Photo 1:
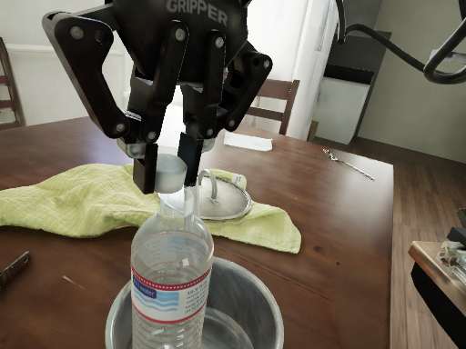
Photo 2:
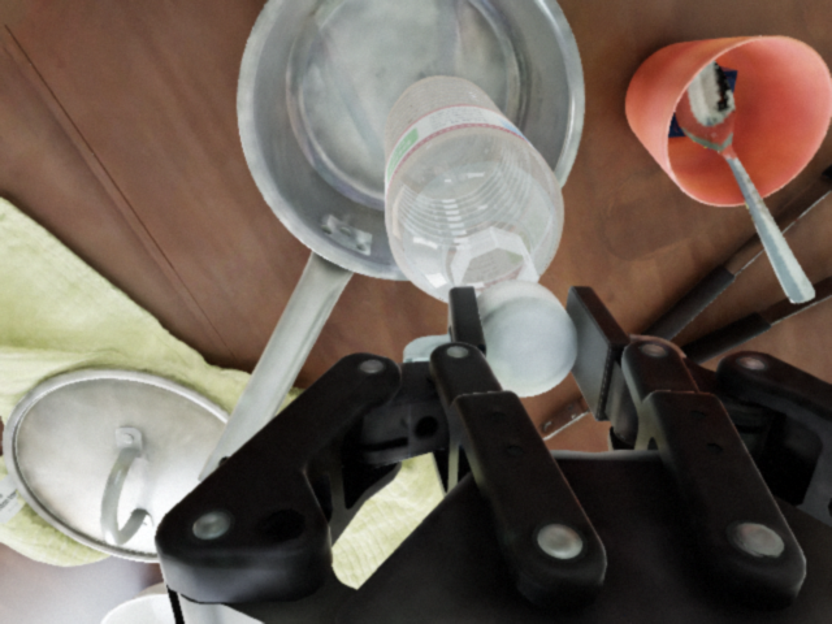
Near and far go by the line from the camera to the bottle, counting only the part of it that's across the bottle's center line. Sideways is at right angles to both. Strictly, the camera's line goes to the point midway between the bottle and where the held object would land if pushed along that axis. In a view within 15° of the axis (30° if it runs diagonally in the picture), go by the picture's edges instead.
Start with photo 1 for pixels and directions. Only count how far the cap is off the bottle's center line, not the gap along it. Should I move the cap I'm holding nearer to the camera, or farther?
I should move it nearer.

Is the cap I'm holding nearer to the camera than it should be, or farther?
It's farther than it should be.

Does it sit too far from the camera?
Yes.

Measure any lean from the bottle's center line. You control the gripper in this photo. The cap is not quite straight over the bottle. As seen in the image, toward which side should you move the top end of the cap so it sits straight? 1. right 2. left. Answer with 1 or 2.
2

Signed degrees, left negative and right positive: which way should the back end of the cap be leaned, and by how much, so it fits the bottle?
-7°

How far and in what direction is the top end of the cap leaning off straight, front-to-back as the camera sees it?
8° toward the camera

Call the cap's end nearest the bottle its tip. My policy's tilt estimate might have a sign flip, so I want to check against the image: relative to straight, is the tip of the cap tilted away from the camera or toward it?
The tip is tilted away from the camera.

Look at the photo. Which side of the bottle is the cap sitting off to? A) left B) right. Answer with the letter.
A

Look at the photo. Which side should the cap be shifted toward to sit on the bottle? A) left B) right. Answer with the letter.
B
